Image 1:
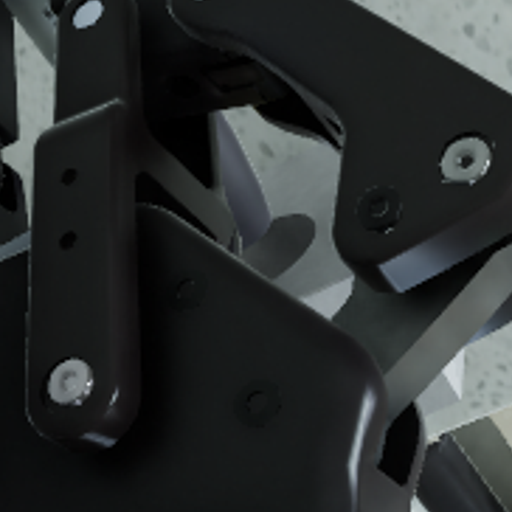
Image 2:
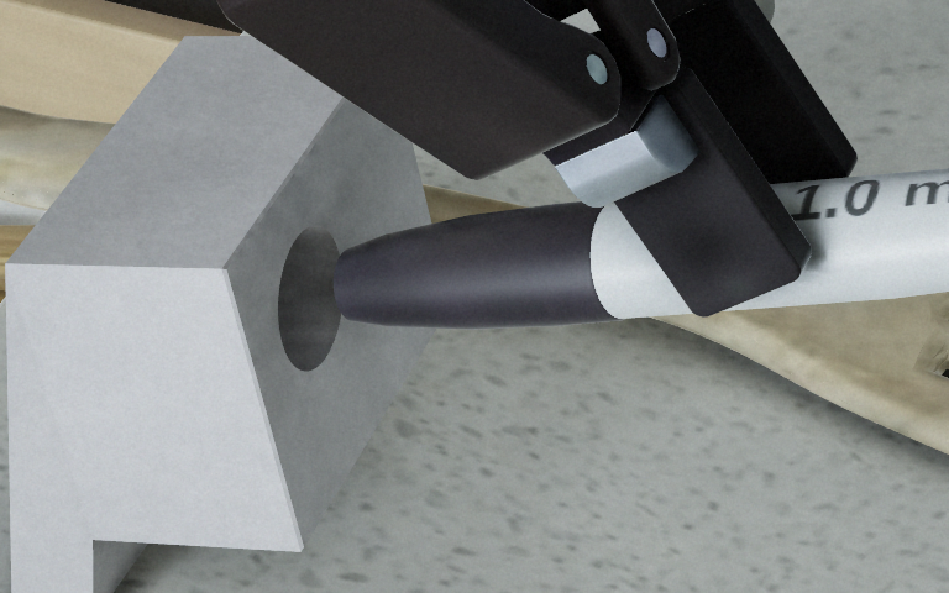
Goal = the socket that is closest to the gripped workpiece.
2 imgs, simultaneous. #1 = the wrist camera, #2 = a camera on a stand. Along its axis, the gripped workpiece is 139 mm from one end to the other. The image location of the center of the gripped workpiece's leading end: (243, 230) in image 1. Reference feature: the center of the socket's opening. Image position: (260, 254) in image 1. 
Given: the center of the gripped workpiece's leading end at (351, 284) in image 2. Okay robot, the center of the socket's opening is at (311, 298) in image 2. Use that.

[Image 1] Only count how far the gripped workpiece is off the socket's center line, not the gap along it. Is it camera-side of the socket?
Yes.
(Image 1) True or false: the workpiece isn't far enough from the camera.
True
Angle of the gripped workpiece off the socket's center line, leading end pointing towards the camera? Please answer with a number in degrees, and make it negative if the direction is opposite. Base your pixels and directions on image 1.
-9
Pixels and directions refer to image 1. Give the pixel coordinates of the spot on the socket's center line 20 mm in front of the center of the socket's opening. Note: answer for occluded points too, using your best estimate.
(212, 185)
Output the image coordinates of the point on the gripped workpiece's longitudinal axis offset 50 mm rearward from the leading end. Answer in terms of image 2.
(611, 259)
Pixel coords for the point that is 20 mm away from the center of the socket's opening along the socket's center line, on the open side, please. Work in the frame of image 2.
(416, 301)
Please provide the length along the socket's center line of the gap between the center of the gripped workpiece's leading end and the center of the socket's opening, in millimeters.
9.2 mm
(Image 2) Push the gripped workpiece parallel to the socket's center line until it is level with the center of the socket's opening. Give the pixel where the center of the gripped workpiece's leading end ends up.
(303, 283)
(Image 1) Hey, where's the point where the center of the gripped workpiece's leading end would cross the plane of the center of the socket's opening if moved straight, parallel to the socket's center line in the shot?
(266, 262)
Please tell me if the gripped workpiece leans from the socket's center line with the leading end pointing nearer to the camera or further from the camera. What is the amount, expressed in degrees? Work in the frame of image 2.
Further, 6°
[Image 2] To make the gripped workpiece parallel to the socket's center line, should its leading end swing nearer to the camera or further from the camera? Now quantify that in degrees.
Nearer, 6°
